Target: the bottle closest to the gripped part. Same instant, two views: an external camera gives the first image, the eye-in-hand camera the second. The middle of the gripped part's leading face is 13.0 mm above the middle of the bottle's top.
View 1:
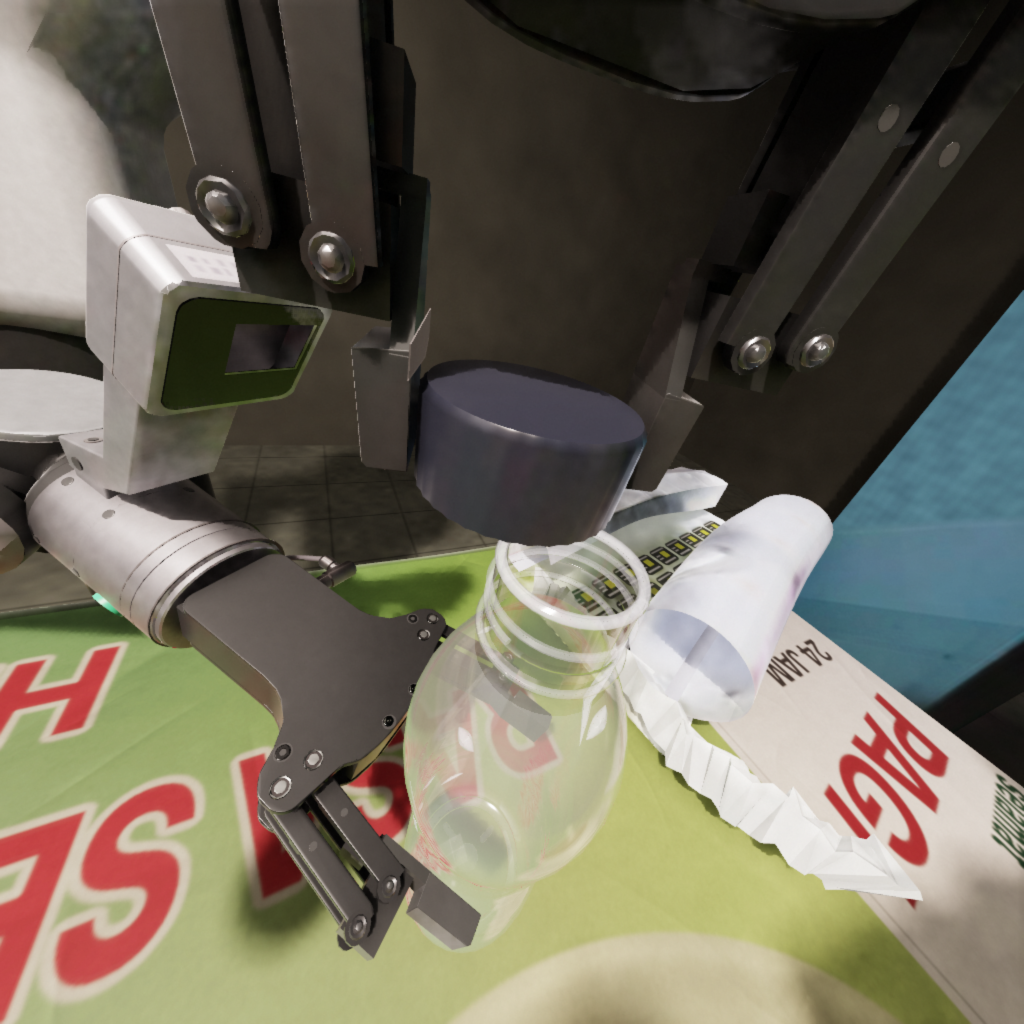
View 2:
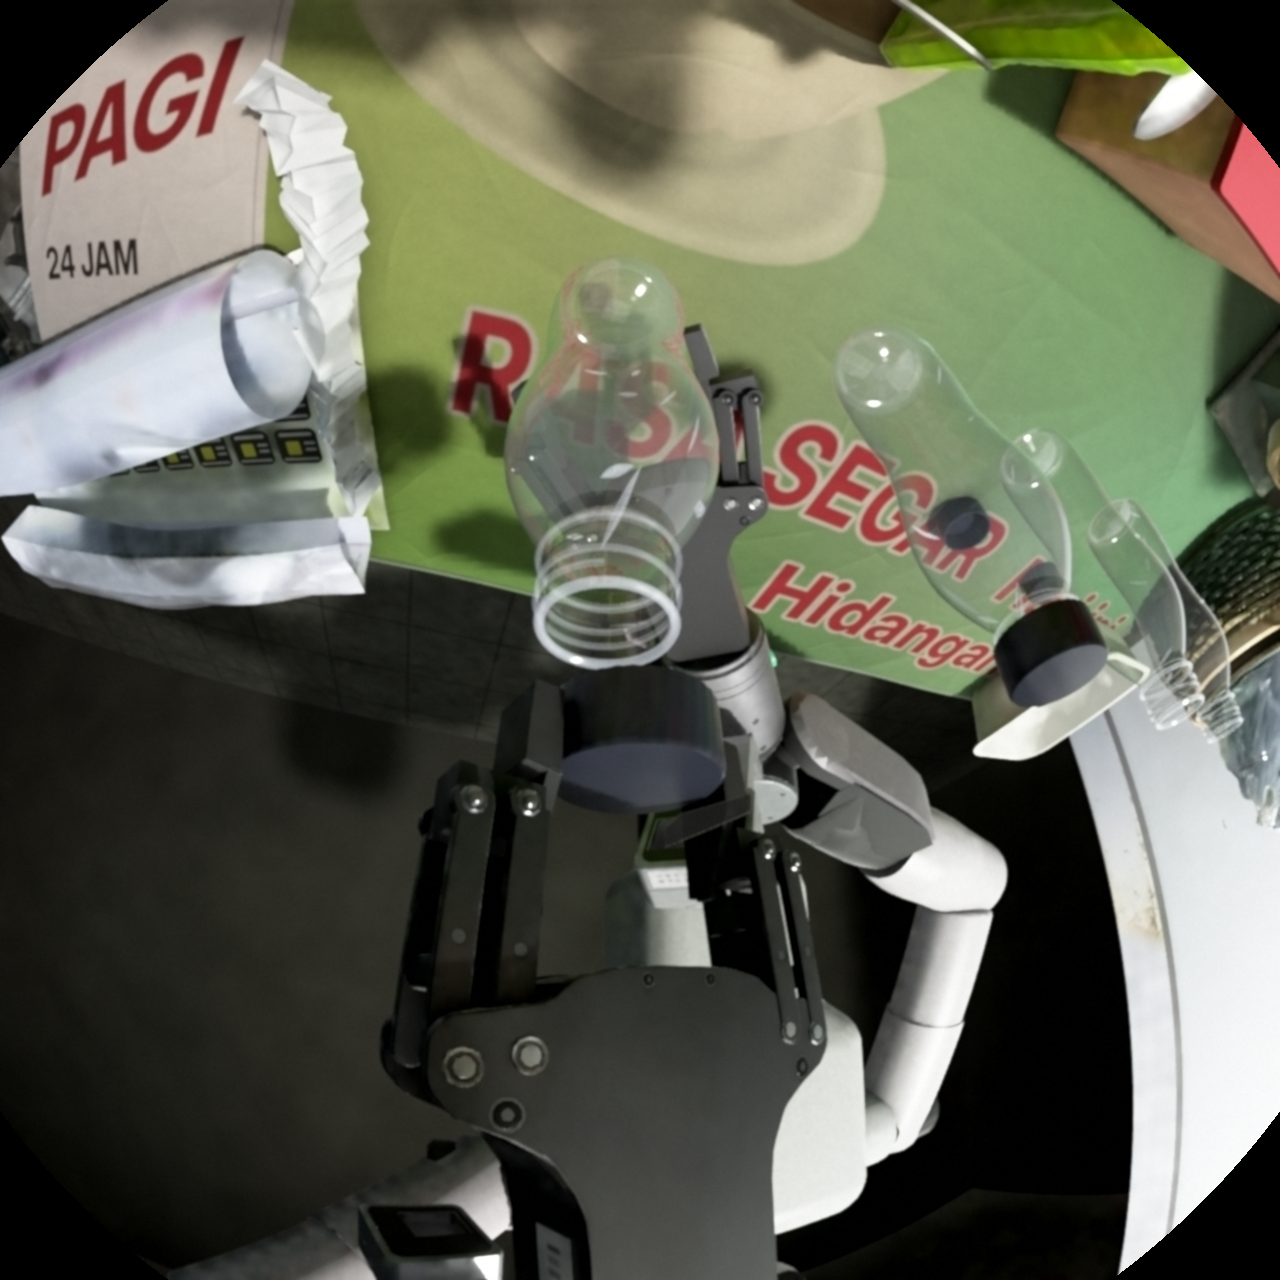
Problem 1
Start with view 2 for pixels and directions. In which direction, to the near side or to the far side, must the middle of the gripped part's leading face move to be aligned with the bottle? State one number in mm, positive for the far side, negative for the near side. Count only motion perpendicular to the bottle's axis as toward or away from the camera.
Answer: -15.2

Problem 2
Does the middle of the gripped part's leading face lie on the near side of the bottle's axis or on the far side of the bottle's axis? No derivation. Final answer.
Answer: Far side

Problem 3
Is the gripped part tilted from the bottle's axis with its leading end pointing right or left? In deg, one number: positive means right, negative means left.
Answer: -1

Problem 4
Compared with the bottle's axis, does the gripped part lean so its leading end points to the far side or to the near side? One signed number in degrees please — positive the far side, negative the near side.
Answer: 3

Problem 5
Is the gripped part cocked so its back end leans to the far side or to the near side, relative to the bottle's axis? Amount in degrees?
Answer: Near side, 3°
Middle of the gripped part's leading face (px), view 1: [516, 480]
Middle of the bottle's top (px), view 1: [574, 559]
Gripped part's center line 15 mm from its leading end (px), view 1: [534, 409]
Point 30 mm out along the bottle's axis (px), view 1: [625, 424]
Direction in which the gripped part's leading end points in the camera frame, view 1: [-0.21, 0.80, 0.57]
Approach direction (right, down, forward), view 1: [-0.19, 0.83, 0.53]
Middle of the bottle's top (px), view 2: [606, 631]
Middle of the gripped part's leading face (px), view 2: [633, 714]
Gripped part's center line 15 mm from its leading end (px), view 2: [634, 772]
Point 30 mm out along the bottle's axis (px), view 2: [602, 753]
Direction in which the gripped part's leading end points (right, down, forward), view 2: [-0.03, -0.78, 0.63]
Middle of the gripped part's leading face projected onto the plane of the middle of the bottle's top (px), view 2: [632, 668]
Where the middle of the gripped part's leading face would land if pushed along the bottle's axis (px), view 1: [505, 531]

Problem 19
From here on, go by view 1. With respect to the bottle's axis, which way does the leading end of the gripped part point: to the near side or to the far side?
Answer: Far side
